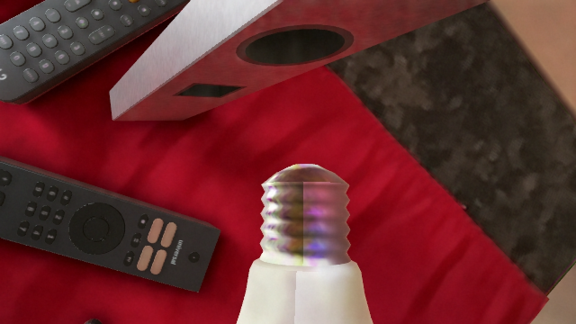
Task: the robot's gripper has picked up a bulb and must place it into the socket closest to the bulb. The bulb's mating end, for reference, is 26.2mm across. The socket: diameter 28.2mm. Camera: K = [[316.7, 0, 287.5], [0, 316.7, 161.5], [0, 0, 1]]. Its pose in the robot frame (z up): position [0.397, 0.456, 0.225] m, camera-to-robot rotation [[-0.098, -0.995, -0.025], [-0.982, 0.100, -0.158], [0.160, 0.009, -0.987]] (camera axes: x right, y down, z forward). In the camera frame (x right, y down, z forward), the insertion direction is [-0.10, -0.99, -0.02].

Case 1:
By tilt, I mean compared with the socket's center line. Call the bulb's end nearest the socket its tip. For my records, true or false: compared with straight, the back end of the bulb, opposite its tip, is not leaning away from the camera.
True
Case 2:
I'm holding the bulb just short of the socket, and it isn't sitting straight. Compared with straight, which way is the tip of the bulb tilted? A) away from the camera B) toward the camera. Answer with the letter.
A
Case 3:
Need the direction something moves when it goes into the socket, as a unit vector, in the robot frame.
[1.00, 0.00, 0.00]
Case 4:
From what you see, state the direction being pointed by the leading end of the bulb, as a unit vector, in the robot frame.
[0.98, -0.14, -0.16]
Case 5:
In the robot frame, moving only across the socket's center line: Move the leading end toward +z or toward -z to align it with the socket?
+z
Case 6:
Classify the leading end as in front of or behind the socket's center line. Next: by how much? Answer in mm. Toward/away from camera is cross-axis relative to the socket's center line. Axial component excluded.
Behind, 4.9 mm
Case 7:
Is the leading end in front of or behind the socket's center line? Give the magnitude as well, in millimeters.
Behind, 4.9 mm
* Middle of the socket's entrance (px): (294, 49)
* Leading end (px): (305, 165)
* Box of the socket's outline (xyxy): [245, 28, 344, 63]
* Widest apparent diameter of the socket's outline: 100 px
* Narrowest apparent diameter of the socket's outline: 33 px
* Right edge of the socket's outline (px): (344, 43)
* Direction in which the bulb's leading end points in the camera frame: [0.01, -0.99, 0.16]
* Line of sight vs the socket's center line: 72 degrees
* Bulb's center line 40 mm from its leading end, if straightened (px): (317, 295)
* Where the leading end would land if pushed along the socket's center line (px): (294, 54)
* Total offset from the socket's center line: 4.9 mm
